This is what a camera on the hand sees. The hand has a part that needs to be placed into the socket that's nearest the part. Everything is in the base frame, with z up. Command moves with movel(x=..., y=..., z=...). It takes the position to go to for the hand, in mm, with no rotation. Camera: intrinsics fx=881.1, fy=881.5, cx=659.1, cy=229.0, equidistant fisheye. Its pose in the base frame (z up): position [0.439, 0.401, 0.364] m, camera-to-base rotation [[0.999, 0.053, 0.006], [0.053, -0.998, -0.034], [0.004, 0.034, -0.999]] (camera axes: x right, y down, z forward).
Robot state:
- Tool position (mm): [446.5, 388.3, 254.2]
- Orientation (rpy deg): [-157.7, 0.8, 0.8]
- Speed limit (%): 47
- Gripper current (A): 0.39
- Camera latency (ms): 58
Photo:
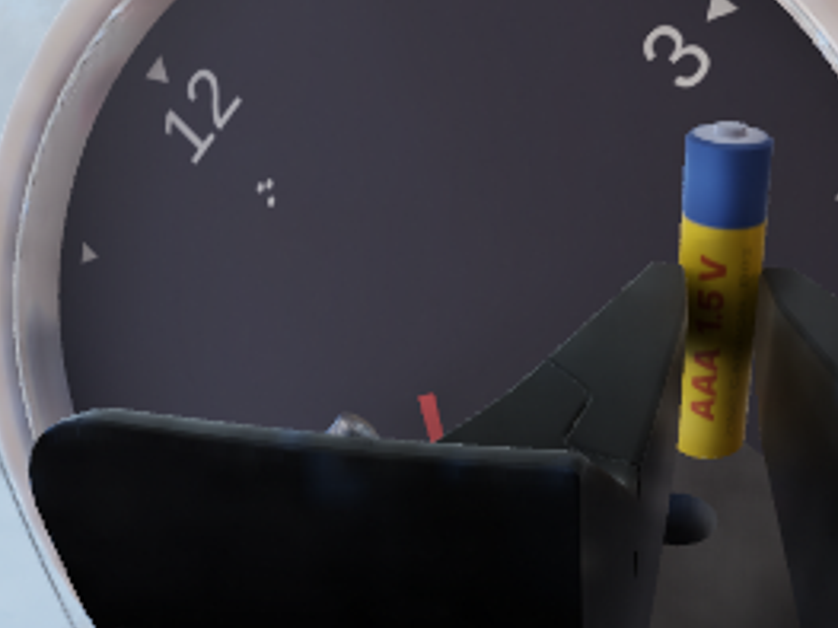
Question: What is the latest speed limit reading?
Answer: 47%
